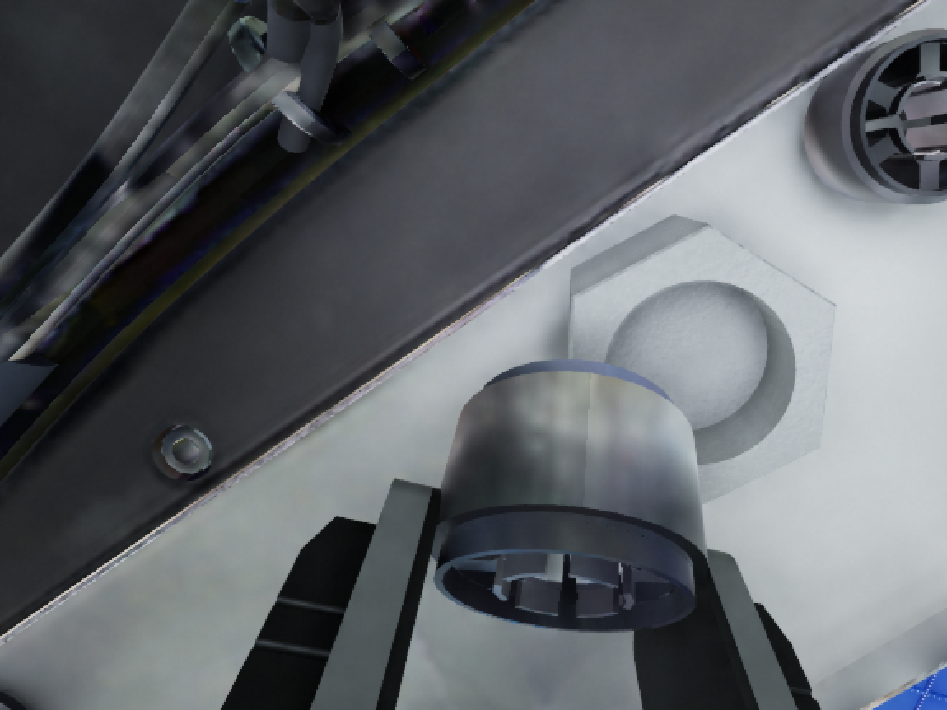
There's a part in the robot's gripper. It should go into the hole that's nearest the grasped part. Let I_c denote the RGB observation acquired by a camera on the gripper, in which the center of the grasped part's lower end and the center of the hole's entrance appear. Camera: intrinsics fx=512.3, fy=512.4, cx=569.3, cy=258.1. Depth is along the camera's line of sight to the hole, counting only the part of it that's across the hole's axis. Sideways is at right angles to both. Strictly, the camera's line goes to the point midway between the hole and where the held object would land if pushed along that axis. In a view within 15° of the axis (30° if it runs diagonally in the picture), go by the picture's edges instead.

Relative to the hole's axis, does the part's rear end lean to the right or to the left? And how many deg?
left, 15 deg
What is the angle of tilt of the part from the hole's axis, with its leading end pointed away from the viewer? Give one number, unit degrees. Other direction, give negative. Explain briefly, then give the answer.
Leading end at [576, 421]
20 mm back along its center line: [565, 561]
If it were straight, that would be at [578, 498]
The difference has a component of 73.4 px away from the viewer
At about 7.44 px/mm, that's 73.4 / 7.44 = 9.9 mm
Its rear end leans asin(9.9 / 20) = 30° that way, so its leading end points toward the viewer
=> -30
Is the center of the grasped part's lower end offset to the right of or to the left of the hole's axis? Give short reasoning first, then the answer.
Leading end at [576, 421], hole at [699, 375]
Gap along the axis ≈ 19.4 mm
Pushed straight in, it lands at [574, 376]
Its miss has a component of 118.3 px to the left
Scale that way ≈ 5.12 px/mm
Offset = 118.3 / 5.12 = 23.1 mm
=> left
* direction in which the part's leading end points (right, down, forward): [0.08, -0.67, 0.74]
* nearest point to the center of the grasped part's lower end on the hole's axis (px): [731, 420]
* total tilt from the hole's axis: 34 deg
